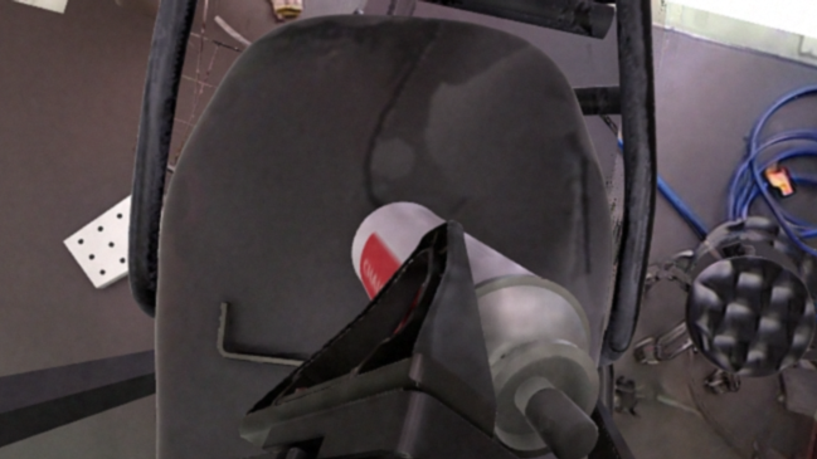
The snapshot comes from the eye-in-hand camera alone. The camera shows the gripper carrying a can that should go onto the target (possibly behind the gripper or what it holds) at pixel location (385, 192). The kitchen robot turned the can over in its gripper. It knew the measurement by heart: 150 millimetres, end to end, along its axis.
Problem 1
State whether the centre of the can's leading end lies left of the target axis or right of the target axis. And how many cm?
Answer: Right, 0.90 cm
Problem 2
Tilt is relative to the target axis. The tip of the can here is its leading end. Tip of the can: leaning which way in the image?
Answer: Left
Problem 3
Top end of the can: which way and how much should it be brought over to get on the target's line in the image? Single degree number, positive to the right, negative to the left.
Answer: -16°
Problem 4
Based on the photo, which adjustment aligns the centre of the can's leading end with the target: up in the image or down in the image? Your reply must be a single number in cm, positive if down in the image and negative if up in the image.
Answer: -3.58
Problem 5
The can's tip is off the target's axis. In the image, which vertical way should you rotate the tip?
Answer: Down
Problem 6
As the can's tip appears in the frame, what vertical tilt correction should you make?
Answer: Tip tilted down
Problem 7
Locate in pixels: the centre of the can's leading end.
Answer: [400, 250]
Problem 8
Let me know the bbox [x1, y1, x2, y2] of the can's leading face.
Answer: [351, 201, 446, 296]
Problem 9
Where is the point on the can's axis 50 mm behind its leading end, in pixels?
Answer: [429, 282]
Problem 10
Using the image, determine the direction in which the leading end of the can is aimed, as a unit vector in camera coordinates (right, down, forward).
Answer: [-0.27, -0.31, 0.91]
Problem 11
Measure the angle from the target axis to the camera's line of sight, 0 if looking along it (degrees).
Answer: 15 degrees
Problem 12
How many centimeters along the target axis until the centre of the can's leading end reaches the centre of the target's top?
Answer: Unclear when looking along the axis: roughly 0.80 to 3.40 cm. A side view would settle it.
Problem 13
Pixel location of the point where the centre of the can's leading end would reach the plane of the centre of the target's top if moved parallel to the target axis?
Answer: [401, 254]
